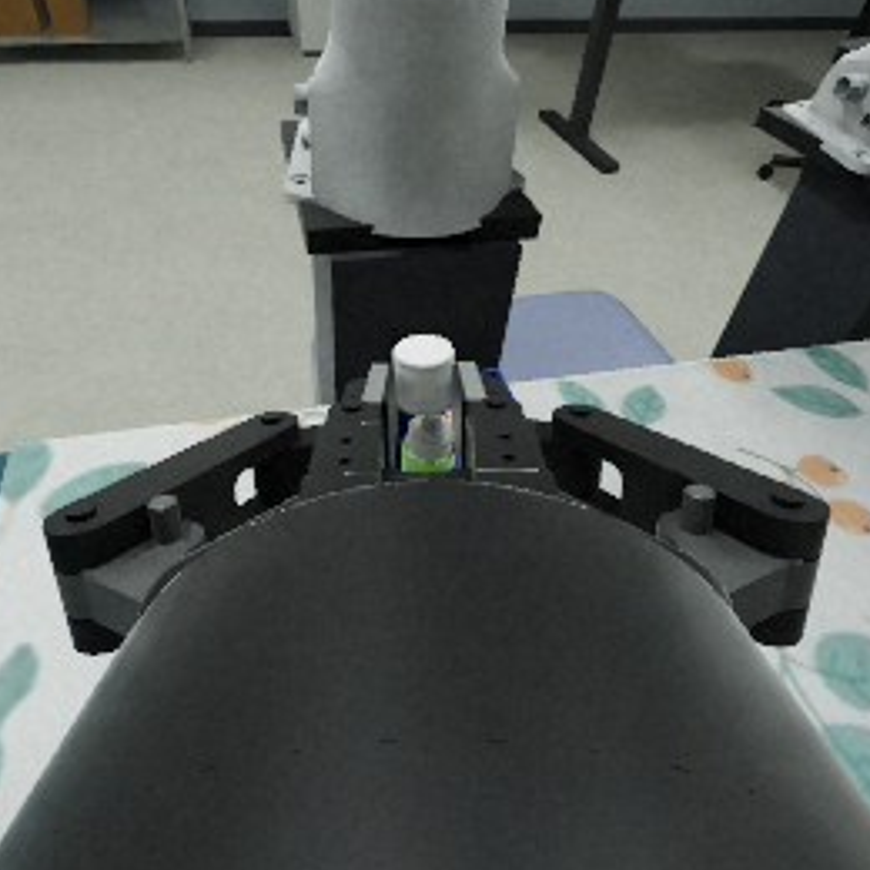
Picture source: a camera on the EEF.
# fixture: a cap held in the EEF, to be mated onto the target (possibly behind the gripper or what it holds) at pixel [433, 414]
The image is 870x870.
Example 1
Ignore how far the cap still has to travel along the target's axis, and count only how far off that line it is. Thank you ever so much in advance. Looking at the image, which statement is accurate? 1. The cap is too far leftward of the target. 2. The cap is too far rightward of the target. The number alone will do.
1

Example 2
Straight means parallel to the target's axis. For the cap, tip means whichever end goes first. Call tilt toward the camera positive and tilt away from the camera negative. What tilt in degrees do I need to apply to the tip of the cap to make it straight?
-8°

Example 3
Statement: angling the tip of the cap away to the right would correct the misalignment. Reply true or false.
false

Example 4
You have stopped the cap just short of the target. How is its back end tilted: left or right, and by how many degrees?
Left, 6°
